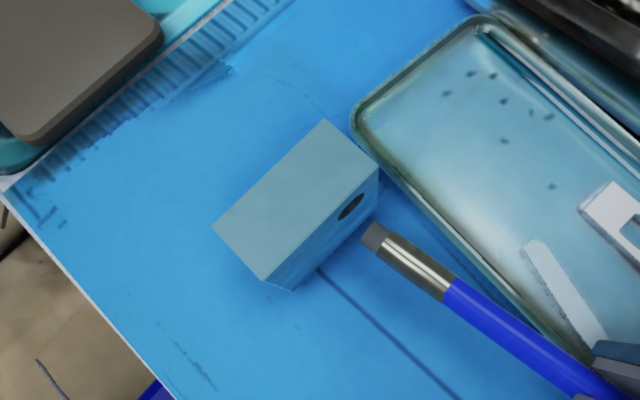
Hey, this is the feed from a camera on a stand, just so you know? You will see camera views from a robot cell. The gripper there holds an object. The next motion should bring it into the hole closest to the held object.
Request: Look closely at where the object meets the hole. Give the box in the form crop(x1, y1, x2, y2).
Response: crop(320, 160, 490, 330)
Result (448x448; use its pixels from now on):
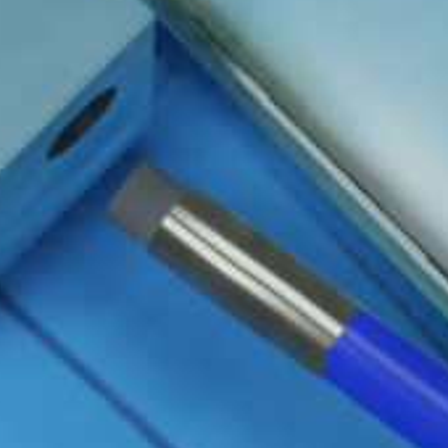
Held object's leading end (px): [125, 187]
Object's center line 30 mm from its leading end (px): [359, 355]
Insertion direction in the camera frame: [-0.70, -0.66, 0.27]
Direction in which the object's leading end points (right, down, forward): [-0.78, -0.56, 0.28]
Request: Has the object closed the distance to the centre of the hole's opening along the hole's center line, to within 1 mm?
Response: No
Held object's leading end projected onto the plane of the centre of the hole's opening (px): [78, 143]
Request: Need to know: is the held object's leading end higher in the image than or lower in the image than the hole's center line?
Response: Lower
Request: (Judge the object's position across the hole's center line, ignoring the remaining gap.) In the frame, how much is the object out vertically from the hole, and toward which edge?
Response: 2 mm, toward the bottom edge
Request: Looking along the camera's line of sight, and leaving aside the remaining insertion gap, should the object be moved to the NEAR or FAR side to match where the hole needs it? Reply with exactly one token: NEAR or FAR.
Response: NEAR
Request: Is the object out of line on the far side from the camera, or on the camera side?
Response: On the far side from the camera, 6 mm.
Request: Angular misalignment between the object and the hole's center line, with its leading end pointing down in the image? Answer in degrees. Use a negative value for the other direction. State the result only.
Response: +8
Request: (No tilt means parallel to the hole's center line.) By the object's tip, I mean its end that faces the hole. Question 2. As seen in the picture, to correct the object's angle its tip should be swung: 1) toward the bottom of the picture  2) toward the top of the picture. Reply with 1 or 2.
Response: 2
